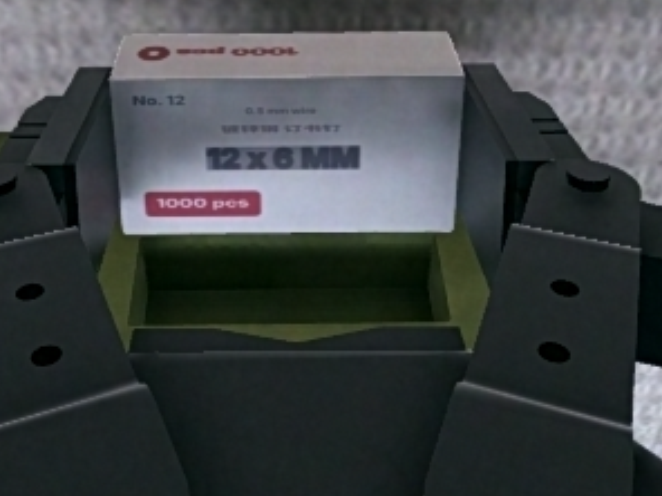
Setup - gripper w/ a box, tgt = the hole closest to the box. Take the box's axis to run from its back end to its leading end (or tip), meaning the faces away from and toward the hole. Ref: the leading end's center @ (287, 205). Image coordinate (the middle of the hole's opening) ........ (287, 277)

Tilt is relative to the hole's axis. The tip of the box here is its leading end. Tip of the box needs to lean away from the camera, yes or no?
Yes
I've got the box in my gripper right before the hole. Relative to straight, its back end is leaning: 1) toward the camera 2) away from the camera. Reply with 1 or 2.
2
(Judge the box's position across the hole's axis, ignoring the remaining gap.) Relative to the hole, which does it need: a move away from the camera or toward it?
away
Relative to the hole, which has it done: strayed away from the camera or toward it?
toward
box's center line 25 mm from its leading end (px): (286, 80)
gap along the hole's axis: 27 mm
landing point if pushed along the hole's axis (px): (288, 301)
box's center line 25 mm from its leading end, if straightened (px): (285, 99)
